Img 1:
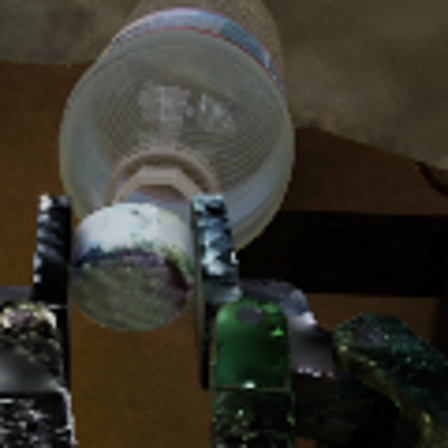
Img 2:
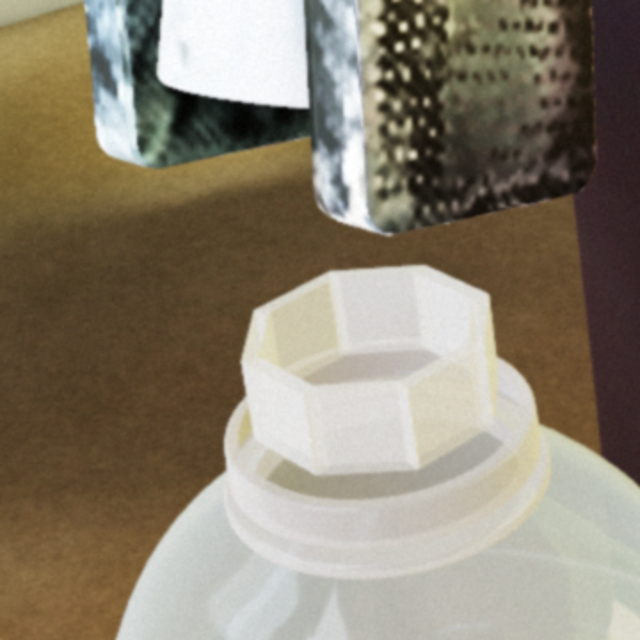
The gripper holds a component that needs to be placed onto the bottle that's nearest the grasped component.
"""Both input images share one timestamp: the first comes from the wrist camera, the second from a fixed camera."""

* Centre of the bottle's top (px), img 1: (157, 220)
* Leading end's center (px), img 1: (133, 252)
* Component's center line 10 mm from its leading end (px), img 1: (133, 287)
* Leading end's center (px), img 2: (330, 88)
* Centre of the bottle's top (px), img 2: (366, 327)
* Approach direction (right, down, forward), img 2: [0.11, 0.90, 0.43]
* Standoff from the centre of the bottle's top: 23.5 mm
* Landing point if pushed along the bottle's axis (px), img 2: (368, 347)
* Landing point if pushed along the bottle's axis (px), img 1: (145, 211)
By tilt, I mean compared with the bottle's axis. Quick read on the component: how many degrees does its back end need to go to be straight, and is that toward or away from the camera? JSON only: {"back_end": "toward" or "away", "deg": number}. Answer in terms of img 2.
{"back_end": "toward", "deg": 17.1}
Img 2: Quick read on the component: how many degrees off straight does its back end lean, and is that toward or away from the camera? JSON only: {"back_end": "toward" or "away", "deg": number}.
{"back_end": "away", "deg": 17.1}
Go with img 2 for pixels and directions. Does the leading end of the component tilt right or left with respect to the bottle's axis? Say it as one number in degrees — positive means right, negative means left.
-11.7
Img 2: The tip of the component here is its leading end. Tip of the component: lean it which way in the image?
Right
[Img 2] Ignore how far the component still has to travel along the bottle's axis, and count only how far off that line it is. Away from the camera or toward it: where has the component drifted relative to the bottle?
Toward it
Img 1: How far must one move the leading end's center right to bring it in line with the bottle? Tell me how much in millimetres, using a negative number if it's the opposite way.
3.1
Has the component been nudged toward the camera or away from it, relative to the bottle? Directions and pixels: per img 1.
Toward it
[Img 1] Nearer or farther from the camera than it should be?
nearer
